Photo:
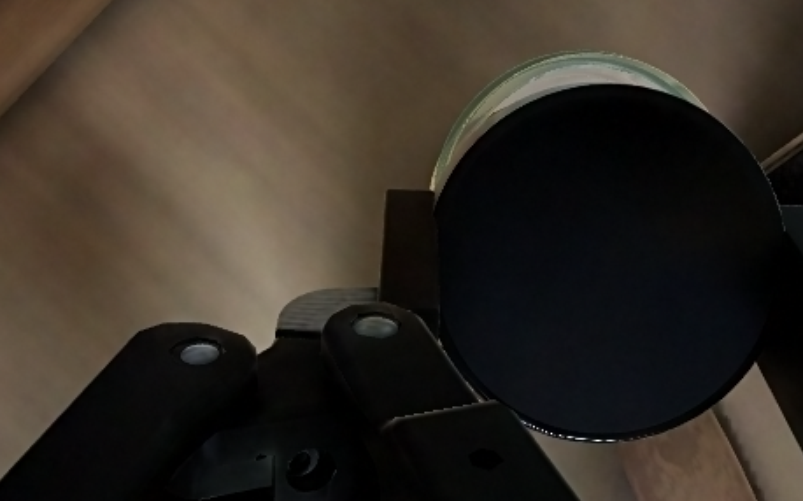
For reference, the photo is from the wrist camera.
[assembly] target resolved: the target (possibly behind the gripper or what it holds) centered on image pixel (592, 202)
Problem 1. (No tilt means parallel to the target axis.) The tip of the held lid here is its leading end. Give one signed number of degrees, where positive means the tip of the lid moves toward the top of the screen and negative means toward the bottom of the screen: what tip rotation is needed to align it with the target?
-5
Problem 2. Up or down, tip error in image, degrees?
Up 5°
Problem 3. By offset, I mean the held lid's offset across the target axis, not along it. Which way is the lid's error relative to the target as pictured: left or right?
Left
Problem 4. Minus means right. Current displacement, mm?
0.9 mm
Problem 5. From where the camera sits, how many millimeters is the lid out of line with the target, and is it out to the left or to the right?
0.9 mm, to the left
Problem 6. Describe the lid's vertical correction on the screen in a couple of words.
Move it up
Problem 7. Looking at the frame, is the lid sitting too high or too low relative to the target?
Too low
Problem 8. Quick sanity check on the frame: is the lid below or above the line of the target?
Below
